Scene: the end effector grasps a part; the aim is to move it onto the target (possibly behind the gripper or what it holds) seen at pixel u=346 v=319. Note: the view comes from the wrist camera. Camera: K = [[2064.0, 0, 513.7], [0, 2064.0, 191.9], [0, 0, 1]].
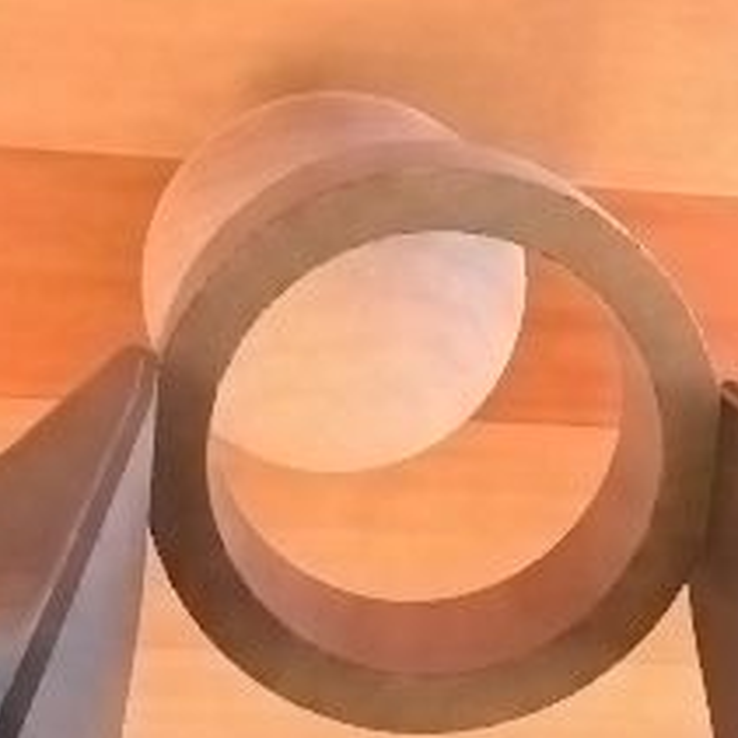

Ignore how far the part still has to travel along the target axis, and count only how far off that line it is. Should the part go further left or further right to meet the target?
left

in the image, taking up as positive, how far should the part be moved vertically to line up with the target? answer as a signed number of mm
-2.6 mm

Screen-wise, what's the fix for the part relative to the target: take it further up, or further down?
Take it further down on the screen.
